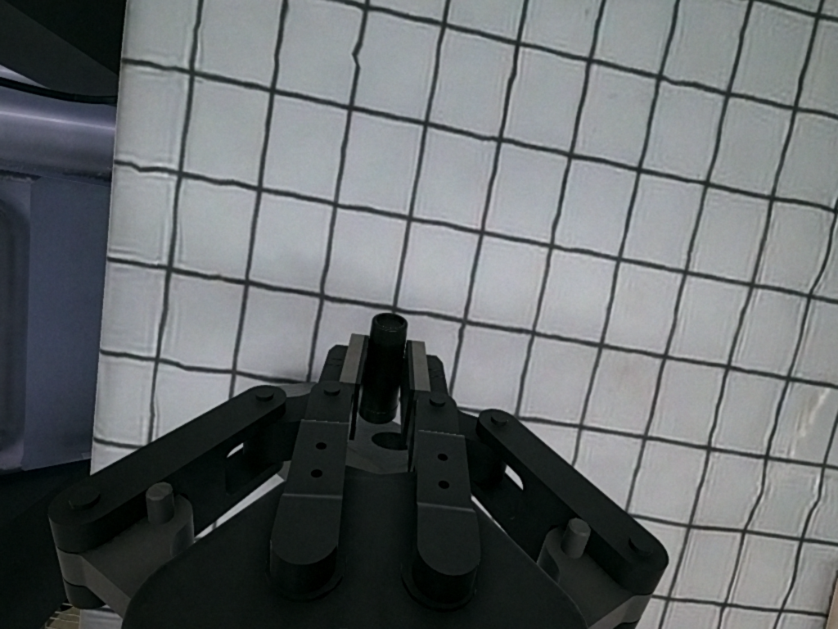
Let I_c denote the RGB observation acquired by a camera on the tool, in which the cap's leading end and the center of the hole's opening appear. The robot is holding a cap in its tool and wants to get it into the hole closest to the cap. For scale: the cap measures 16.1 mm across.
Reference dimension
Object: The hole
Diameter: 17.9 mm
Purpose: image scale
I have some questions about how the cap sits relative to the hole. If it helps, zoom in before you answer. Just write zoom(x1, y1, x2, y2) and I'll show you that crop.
zoom(280, 250, 510, 480)
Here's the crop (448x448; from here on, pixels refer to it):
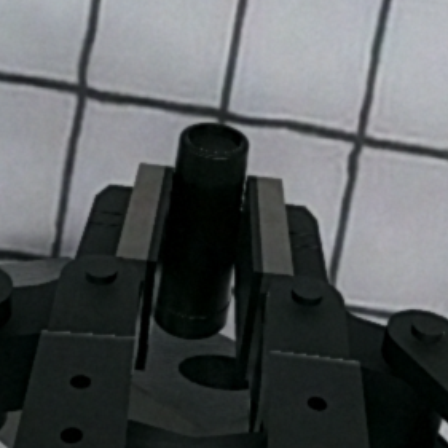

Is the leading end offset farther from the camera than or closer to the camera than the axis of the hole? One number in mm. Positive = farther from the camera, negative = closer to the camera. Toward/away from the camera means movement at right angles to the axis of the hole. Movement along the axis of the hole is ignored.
10.2

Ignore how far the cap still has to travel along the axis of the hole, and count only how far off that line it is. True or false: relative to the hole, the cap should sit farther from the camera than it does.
False

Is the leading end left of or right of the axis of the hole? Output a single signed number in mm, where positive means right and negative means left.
-8.1

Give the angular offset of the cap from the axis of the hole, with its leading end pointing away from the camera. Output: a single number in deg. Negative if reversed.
21

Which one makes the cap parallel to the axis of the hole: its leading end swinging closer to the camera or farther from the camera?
Closer

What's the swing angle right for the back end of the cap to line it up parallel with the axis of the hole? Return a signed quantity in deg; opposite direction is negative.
-1

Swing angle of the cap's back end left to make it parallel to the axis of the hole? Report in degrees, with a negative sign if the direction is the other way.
1
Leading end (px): x=190, y=315
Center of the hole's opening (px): x=221, y=371
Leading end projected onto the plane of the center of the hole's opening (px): x=185, y=348
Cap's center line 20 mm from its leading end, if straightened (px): x=201, y=224
